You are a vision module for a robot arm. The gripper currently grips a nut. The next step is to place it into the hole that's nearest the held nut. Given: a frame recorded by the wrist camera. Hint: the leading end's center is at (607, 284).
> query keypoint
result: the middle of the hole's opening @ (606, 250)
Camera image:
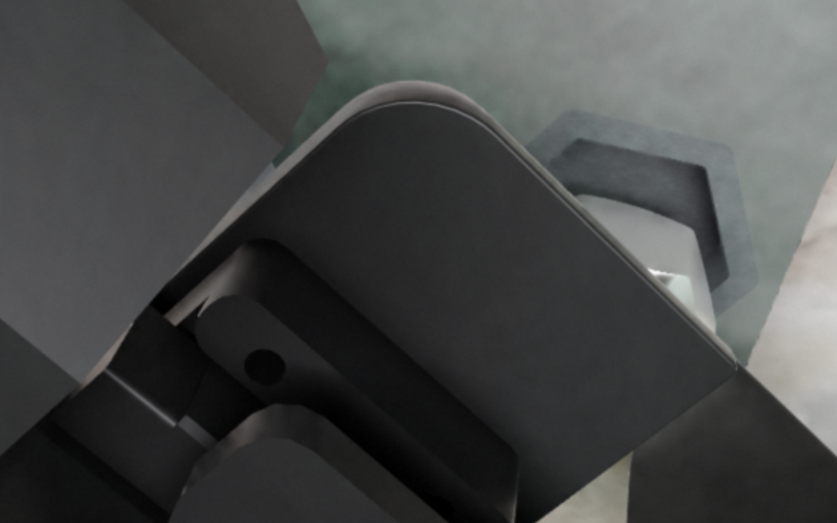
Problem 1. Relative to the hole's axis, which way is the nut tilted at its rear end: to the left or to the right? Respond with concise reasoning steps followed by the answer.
Leading end at (607, 284)
10 mm back along its center line: (599, 334)
If it were straight, that would be at (614, 334)
The difference has a component of 15.3 px to the left
At about 8.86 px/mm, that's 15.3 / 8.86 = 1.7 mm
Its rear end leans asin(1.7 / 10) = 10° that way, so its leading end points to the right
Final answer: left
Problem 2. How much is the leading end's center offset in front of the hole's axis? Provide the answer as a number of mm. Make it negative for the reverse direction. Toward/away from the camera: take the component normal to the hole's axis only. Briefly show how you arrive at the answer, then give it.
Leading end at (607, 284), hole at (606, 250)
Gap along the axis ≈ 3.7 mm
Pushed straight in, it lands at (605, 267)
Its miss has a component of 16.6 px away from the viewer
Scale that way ≈ 6.9 px/mm
Offset = 16.6 / 6.9 = 2.4 mm
Final answer: -2.4
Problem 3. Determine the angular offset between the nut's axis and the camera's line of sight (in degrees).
35
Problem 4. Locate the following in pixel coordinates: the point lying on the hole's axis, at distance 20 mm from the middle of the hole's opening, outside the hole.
(621, 351)
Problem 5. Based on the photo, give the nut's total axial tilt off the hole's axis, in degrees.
10
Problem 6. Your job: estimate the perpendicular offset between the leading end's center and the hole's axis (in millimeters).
2.4
